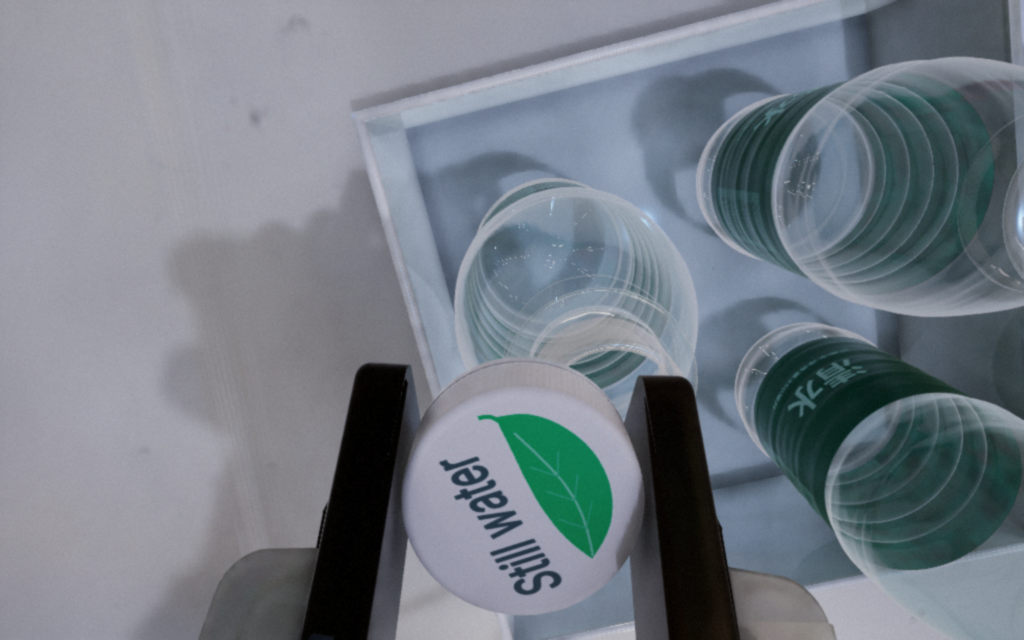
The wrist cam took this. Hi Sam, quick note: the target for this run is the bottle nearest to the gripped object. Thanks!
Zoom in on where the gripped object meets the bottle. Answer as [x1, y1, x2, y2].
[190, 140, 690, 640]
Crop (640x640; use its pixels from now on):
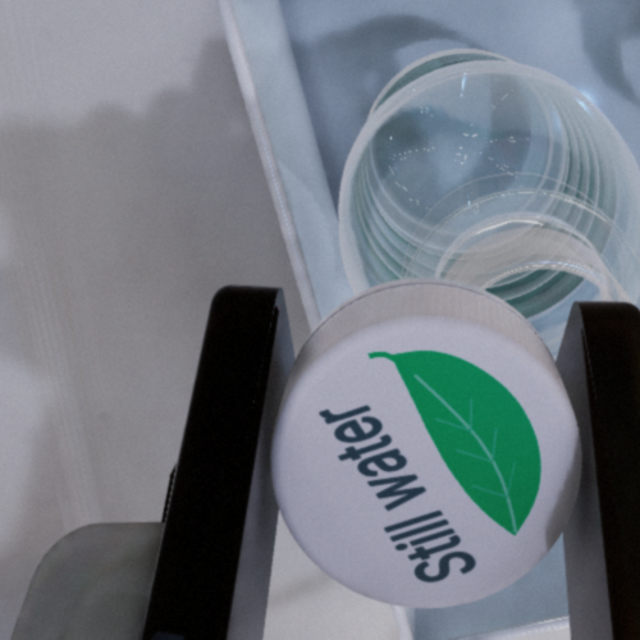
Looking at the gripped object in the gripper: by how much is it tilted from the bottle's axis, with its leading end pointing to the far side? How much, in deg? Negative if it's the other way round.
5
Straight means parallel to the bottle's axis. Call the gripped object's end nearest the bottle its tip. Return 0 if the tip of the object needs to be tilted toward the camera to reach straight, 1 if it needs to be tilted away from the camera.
0
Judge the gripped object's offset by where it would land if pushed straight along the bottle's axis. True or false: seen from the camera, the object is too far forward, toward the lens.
False
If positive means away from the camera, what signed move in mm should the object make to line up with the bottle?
-2 mm
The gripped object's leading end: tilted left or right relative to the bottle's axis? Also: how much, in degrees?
1° left
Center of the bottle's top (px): (541, 355)
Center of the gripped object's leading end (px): (424, 412)
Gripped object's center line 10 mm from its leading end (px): (425, 447)
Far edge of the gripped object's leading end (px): (450, 538)
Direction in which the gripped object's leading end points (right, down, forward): [0.00, -0.16, 0.99]
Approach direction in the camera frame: [0.00, -0.24, 0.97]
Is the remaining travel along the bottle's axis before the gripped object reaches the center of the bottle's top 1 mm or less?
No
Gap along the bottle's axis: 5 mm
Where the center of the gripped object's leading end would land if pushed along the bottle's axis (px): (423, 395)
